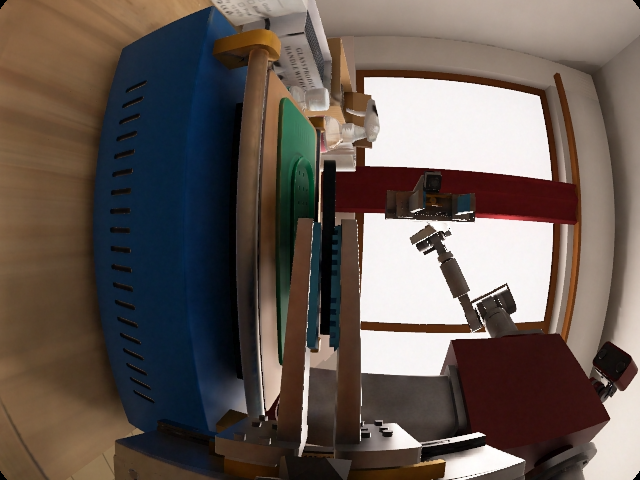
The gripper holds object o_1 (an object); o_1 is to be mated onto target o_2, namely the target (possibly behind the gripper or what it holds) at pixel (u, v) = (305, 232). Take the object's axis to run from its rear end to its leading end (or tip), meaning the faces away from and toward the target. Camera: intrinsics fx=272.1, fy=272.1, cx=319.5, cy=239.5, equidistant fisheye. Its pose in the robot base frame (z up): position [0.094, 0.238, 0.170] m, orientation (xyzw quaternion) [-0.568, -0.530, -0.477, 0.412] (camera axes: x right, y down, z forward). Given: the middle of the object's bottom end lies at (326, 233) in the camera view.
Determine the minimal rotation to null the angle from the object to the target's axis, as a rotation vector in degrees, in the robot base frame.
[9, 0, 0]

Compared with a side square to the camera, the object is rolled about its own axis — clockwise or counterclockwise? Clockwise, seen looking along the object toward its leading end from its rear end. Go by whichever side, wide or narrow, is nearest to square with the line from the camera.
counterclockwise

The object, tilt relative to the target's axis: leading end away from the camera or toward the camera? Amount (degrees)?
toward, 9°

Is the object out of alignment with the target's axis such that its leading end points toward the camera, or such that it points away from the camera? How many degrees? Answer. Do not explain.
toward, 9°

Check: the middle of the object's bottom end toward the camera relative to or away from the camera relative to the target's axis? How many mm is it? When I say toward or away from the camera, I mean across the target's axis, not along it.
Can't tell exactly from this view: somewhere between 9.0 mm toward and 3.0 mm away. I'd look again from closer, or from another side.

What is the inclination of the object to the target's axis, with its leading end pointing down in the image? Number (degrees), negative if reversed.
1

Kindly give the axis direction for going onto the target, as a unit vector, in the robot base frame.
[0.00, 0.00, -1.00]

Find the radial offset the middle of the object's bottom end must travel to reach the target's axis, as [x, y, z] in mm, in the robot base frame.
[0.5, 3.1, 0.0]
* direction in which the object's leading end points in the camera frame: [-1.00, -0.03, 0.05]
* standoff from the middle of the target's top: 16.2 mm
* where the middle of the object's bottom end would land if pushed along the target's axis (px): (303, 232)
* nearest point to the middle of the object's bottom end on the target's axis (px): (327, 233)
